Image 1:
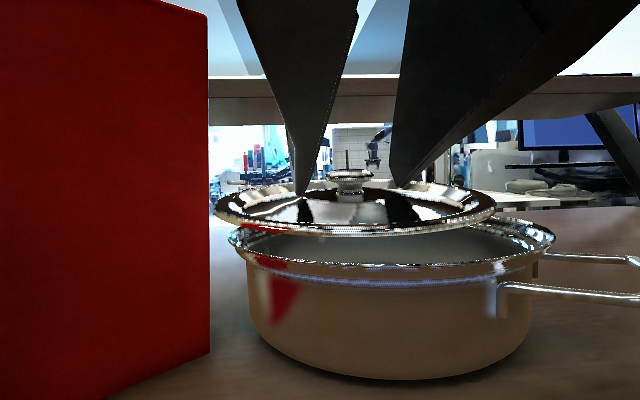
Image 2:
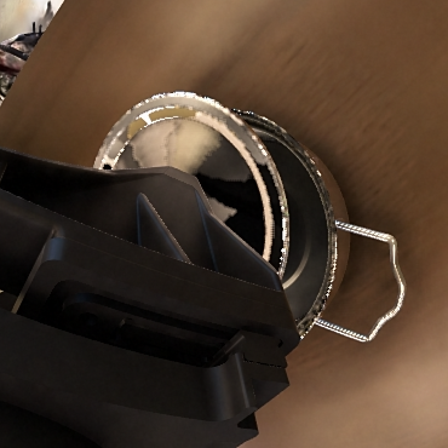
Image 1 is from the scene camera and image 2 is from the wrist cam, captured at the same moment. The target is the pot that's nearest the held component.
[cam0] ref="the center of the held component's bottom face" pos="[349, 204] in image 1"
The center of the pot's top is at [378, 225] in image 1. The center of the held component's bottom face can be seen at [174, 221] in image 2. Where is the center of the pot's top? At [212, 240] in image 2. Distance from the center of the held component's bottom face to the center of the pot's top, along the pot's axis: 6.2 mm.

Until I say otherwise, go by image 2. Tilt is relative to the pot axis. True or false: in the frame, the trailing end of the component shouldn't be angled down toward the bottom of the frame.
True
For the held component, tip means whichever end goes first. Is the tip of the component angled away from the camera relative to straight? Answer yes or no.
yes
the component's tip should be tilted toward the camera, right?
yes
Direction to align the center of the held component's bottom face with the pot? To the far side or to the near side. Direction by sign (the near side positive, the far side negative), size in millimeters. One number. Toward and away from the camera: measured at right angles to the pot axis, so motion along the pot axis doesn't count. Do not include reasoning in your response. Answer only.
12.7
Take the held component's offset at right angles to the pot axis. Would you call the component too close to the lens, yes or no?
No
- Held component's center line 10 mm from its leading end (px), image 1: [349, 178]
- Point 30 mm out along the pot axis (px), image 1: [376, 136]
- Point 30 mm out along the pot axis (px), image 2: [154, 246]
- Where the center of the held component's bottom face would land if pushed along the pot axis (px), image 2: [185, 220]
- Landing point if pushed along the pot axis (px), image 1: [350, 220]
